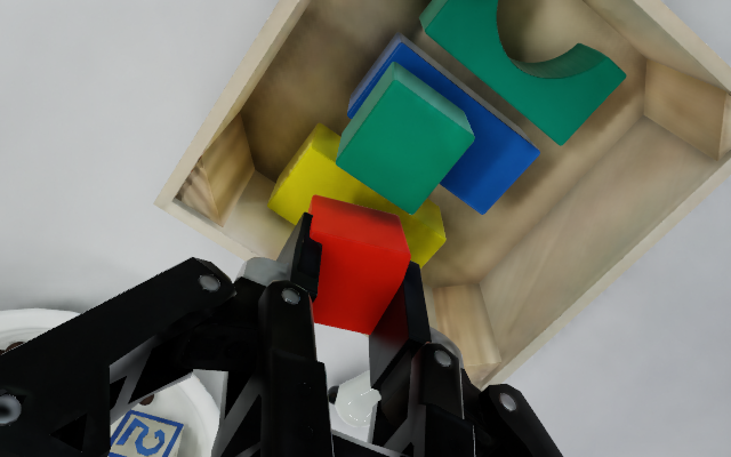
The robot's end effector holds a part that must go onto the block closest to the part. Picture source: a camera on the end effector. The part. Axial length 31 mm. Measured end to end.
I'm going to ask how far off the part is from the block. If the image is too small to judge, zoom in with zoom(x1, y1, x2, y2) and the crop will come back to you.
zoom(200, 30, 580, 410)
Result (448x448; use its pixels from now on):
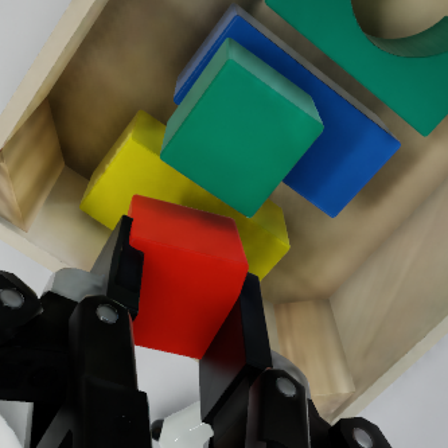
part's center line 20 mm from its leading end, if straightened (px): (166, 285)
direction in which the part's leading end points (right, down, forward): [-0.07, -0.40, 0.91]
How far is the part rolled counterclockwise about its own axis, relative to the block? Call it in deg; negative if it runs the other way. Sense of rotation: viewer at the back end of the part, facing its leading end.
+19.9
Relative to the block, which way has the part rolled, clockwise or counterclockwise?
counterclockwise
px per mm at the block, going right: 3.2
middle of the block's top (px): (185, 228)
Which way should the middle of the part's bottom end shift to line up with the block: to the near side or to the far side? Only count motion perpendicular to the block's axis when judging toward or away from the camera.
far side
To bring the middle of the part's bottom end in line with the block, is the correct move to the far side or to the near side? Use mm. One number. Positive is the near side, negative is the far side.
-2
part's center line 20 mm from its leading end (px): (173, 282)
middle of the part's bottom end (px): (170, 249)
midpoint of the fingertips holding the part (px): (174, 271)
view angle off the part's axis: 25.0 degrees
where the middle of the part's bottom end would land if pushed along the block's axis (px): (174, 223)
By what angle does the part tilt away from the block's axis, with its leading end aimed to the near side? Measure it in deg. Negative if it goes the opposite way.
-3.1
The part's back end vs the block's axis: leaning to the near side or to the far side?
near side
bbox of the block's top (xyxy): [76, 135, 292, 311]
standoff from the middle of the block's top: 18 mm
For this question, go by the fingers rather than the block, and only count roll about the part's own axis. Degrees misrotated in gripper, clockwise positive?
-11.9°
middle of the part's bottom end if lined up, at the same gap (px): (183, 256)
